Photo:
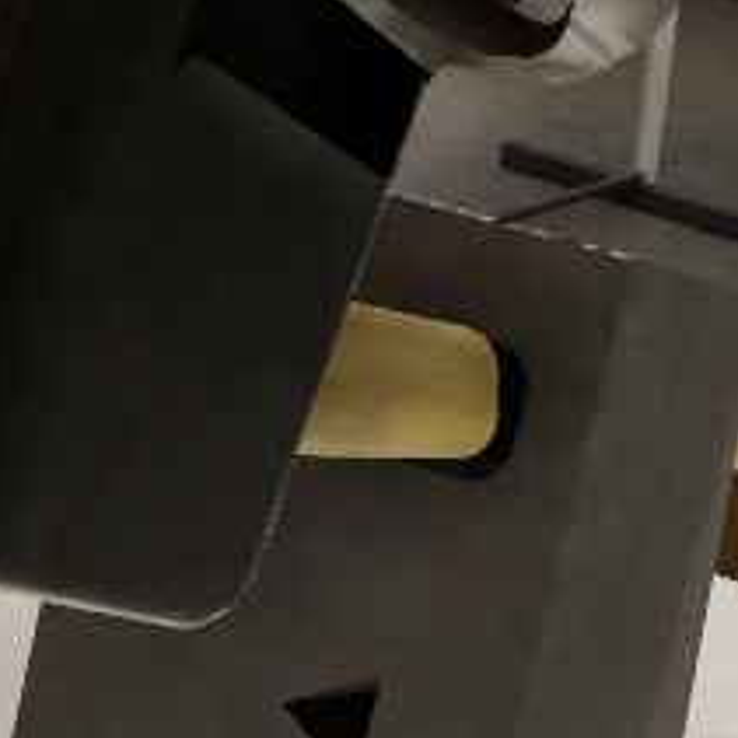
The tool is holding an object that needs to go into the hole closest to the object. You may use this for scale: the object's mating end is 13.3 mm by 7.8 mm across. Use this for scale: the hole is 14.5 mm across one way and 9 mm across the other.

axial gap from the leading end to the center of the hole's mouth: 0.0047 m
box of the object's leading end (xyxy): [329, 334, 508, 456]
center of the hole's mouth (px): [418, 393]
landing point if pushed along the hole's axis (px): [453, 400]
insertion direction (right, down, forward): [0.33, -0.08, 0.94]

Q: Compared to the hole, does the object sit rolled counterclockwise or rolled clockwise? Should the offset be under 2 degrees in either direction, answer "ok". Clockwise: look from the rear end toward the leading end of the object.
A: counterclockwise

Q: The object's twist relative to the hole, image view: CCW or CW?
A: CCW

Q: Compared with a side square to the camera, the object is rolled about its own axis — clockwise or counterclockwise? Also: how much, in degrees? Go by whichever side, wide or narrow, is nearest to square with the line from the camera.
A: counterclockwise, 8 degrees
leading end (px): [417, 395]
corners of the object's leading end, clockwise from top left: [330, 336], [508, 334], [507, 456], [329, 455]
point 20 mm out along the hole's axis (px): [244, 368]
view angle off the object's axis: 28 degrees

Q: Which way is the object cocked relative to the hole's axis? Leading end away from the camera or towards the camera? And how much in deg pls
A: 0 degrees
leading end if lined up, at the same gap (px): [382, 388]

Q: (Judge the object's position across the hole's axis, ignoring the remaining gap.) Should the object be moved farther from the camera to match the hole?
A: Yes
